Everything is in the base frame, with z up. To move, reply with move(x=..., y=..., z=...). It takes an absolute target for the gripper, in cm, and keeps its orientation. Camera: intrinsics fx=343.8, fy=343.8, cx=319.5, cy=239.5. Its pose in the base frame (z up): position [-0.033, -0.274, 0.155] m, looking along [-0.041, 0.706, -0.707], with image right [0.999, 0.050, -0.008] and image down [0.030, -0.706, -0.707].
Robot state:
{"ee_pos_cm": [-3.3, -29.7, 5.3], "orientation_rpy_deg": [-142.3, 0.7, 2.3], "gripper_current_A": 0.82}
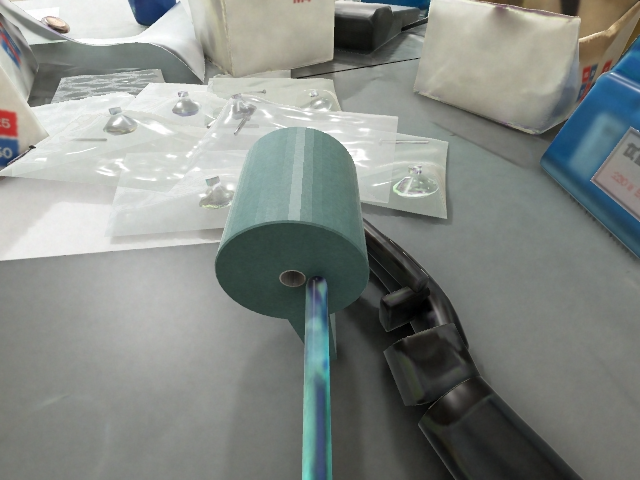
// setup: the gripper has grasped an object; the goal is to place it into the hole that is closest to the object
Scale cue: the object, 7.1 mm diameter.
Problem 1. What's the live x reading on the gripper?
-3.3

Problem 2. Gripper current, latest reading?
0.82 A
